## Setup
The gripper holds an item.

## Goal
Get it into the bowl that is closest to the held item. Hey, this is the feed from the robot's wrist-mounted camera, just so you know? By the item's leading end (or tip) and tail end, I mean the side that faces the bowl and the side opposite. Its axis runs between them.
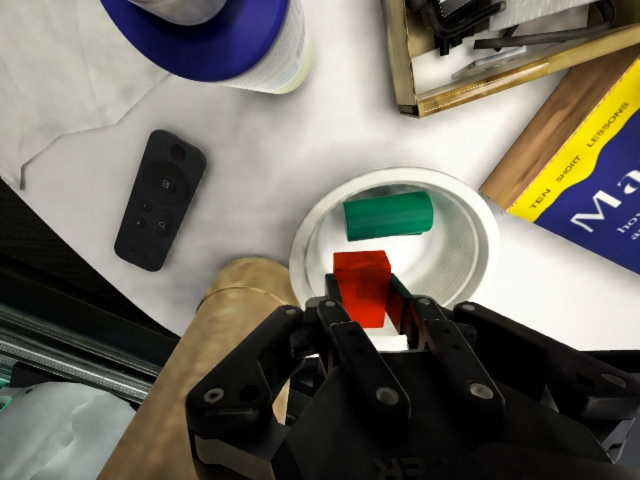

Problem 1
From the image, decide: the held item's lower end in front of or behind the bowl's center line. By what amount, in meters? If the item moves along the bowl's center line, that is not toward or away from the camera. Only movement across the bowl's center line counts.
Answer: 0.0137 m in front
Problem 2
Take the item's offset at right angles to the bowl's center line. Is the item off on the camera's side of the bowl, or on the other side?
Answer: the camera's side
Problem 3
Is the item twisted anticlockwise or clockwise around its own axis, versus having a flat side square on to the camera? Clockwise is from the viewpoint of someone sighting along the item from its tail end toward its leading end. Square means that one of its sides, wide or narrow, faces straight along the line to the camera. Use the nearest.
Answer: Clockwise
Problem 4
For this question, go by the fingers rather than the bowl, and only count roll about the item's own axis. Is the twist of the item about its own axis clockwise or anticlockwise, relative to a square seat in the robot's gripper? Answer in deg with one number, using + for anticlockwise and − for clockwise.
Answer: 2
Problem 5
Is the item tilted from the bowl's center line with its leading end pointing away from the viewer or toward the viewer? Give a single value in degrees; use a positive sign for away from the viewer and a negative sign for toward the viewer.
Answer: 0
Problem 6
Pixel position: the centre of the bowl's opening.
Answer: [391, 272]
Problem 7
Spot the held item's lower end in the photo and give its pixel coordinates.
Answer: [356, 281]
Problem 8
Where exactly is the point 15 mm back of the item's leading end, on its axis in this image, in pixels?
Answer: [359, 295]
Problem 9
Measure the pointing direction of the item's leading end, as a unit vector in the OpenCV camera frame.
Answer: [0.00, -0.46, 0.89]
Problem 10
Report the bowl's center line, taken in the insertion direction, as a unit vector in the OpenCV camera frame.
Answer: [0.01, -0.47, 0.88]
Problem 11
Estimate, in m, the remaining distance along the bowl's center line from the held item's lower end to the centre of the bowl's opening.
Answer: 0.0186 m
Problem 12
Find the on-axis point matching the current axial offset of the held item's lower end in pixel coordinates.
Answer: [397, 287]
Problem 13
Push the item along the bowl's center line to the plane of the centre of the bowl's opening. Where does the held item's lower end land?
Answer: [354, 266]
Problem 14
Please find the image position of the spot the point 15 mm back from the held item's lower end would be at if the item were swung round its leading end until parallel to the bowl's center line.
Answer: [359, 295]
